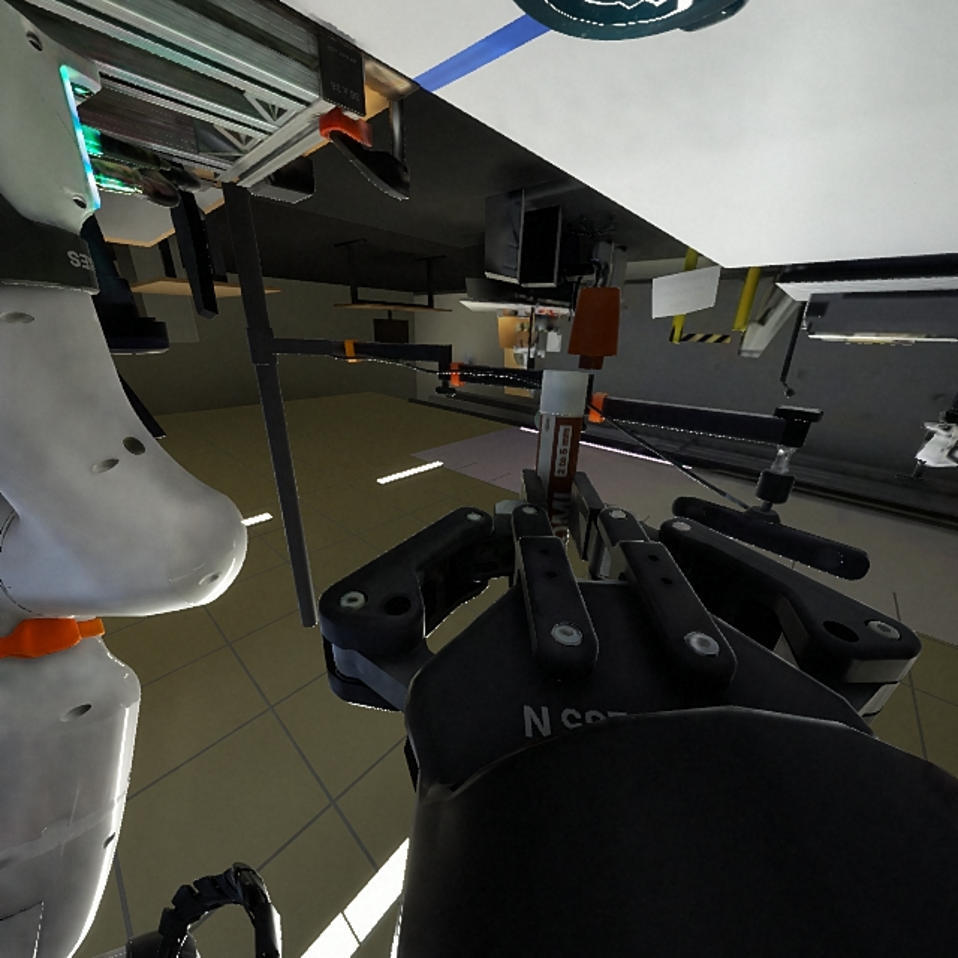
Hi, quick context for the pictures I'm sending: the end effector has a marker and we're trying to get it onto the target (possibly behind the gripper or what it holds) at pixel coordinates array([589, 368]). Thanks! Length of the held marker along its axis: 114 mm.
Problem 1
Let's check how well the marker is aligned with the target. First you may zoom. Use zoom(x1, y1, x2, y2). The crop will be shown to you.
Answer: zoom(490, 320, 640, 470)
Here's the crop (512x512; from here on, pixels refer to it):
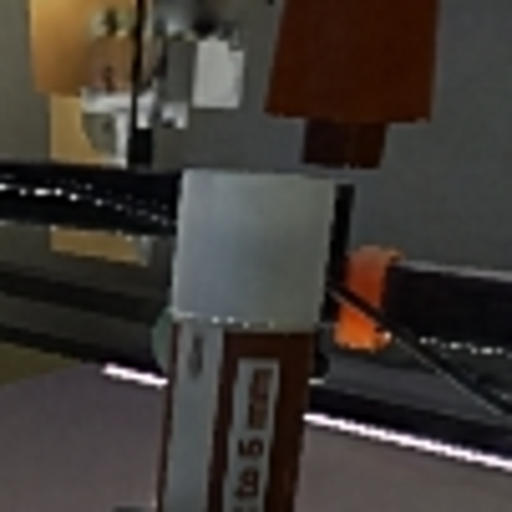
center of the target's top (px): [340, 164]
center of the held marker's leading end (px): [259, 173]
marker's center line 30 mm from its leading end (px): [232, 426]
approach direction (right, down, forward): [0.02, -0.93, -0.36]
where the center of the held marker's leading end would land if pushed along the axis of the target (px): [260, 160]
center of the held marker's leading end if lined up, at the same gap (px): [338, 177]
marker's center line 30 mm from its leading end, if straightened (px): [233, 421]
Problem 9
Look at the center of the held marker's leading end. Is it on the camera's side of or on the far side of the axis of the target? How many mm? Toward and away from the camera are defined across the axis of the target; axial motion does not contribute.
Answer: Unclear from this view: probably between 21.0 mm to the camera's side and 6.0 mm to the far side. I'd look again from closer, or from another side.
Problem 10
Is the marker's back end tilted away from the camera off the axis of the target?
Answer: no
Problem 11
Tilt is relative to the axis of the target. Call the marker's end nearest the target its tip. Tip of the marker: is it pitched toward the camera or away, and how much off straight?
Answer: Away, 5.6°
